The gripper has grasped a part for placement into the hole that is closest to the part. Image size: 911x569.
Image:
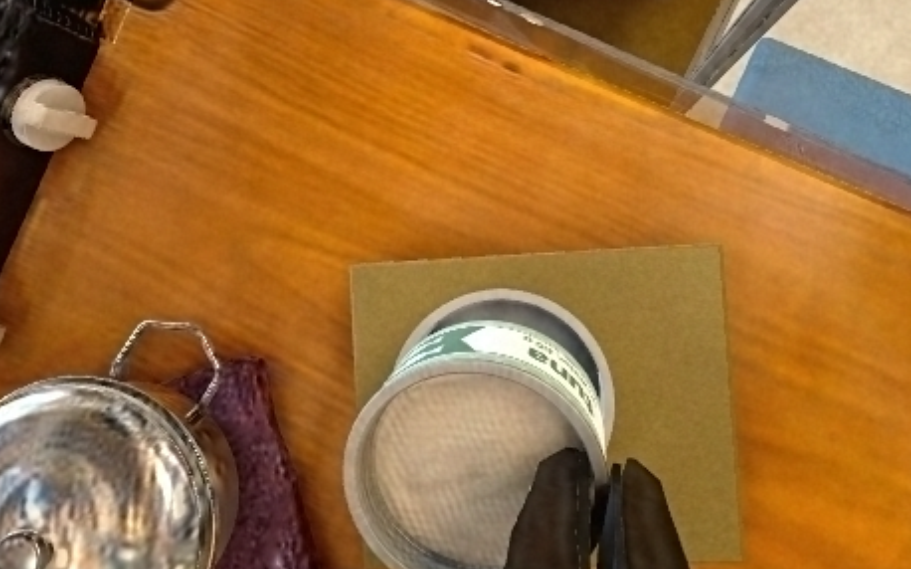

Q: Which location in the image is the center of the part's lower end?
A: (491, 424)
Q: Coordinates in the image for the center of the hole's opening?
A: (500, 403)
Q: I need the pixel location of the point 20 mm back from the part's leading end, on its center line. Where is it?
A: (480, 462)
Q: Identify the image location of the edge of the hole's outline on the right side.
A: (605, 405)
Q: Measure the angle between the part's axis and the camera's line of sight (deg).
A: 29.4
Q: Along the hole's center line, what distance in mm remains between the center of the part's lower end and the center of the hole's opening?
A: Hard to tell from nearly end-on: probably 23 to 46 mm. A side view would help.
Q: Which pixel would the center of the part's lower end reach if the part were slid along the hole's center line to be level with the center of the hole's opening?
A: (499, 402)
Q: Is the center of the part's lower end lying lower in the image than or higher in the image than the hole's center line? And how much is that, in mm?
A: 0 mm
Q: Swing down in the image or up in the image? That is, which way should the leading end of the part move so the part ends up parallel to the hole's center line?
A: down
